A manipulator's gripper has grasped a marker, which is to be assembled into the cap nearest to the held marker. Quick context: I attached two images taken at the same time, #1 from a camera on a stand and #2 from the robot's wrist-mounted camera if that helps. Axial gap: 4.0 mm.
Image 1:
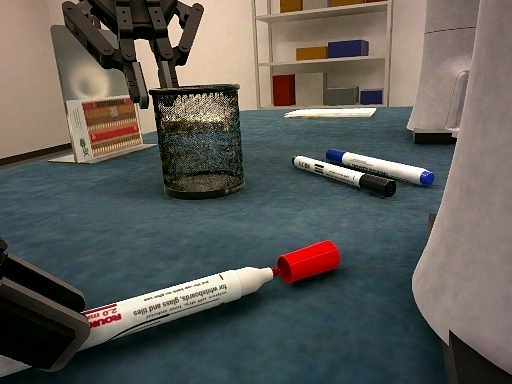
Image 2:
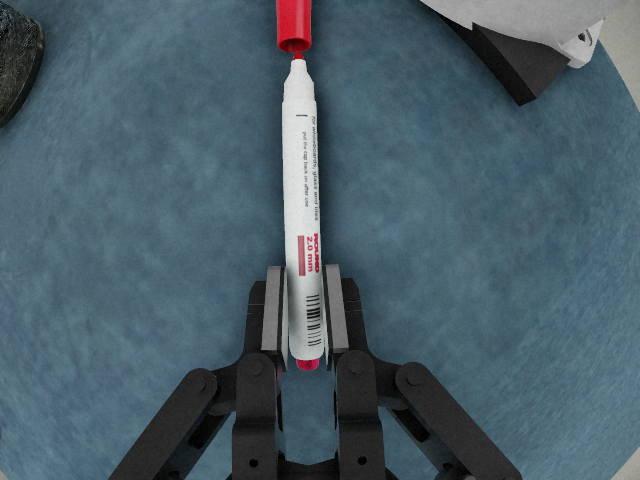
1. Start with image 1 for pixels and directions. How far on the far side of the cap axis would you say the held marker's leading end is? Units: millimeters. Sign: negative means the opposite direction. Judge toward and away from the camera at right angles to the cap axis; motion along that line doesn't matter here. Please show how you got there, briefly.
Image 1: leading end at (279, 270), cap at (284, 269)
Image 2: leading end at (298, 51), cap at (294, 45)
Let g be the gap along the axis, d the offset away from image 1's camera, and s the offset downward in image 1
s ≈ -0.3 mm
In image 1 it looks 2.5 mm out along the axis: 0.89 g + 0.46 d = 2.5
In image 2 it looks 1.7 mm across the axis (right is positive): -0.82 d + 0.57 s = 1.7
Solving: g = 4.0 mm, d = -2.3 mm
Answer: -2.3
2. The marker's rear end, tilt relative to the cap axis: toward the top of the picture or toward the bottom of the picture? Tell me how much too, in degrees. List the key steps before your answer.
Leading end at (279, 270)
50 mm back along its center line: (189, 298)
If it were straight, that would be at (190, 300)
The difference has a component of 2.6 px toward the top of the picture
At about 2.17 px/mm, that's 2.6 / 2.17 = 1.2 mm
Its rear end leans asin(1.2 / 50) = 1° that way, so its leading end points toward the bottom of the picture
Answer: 1° up
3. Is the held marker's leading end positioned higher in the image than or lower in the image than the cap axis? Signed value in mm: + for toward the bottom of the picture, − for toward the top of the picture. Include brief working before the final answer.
Leading end at (279, 270), cap at (284, 269)
Gap along the axis ≈ 4.0 mm
Pushed straight in, it lands at (286, 268)
Its miss has a component of 0.5 px toward the top of the picture
Scale that way ≈ 1.9 px/mm
Offset = 0.5 / 1.9 = 0.3 mm
Answer: -0.3
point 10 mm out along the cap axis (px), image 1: (268, 274)
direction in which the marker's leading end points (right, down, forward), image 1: [0.88, -0.17, 0.45]
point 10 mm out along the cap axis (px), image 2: (294, 64)
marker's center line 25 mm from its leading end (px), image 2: (299, 100)
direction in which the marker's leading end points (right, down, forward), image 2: [-0.03, -1.00, -0.08]
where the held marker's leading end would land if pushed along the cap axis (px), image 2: (298, 43)
